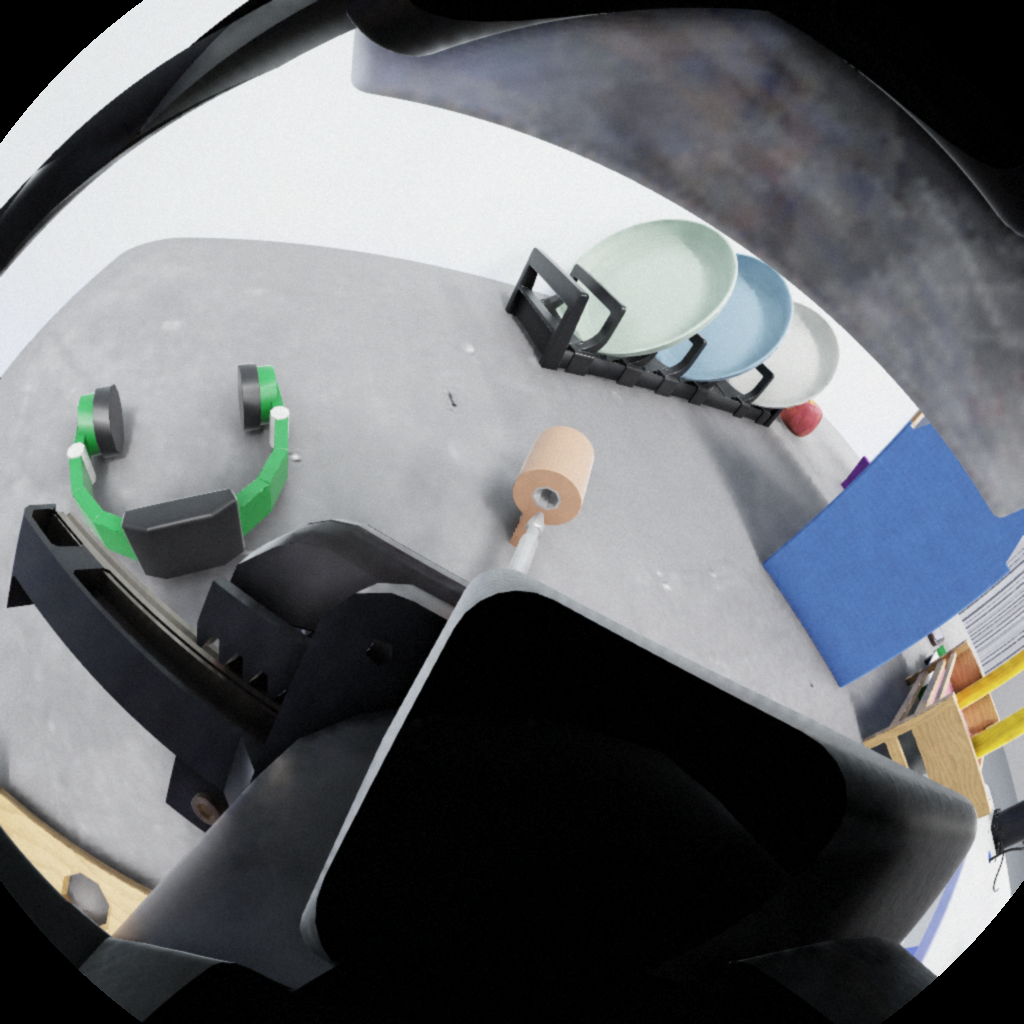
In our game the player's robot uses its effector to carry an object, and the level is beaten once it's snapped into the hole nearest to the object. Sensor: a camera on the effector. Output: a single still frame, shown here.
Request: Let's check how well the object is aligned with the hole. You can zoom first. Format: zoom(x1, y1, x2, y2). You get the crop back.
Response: zoom(490, 470, 590, 570)
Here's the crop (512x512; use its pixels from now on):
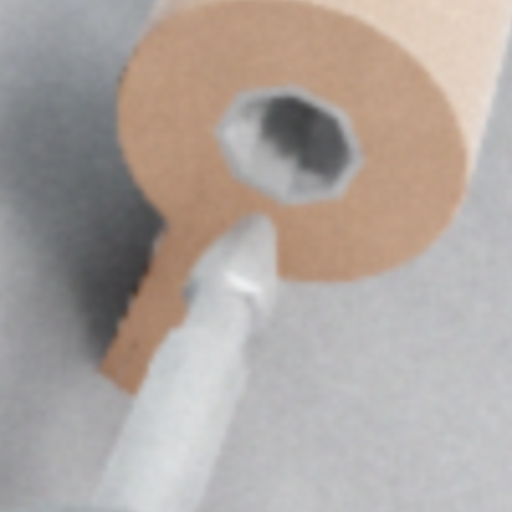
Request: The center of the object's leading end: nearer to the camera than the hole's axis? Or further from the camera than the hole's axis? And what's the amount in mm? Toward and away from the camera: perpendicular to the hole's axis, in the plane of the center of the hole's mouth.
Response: 2.5 mm further
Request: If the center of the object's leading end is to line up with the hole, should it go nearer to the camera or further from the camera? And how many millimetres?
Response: 2.5 mm nearer
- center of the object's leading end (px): (257, 223)
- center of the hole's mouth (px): (289, 146)
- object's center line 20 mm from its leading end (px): (194, 382)
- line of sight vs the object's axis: 42 degrees
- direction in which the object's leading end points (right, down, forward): [0.30, -0.62, 0.72]
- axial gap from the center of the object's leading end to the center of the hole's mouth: 8.0 mm
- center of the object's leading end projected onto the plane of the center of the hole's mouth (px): (279, 165)
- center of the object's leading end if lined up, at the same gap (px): (267, 203)
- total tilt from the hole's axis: 1 degree
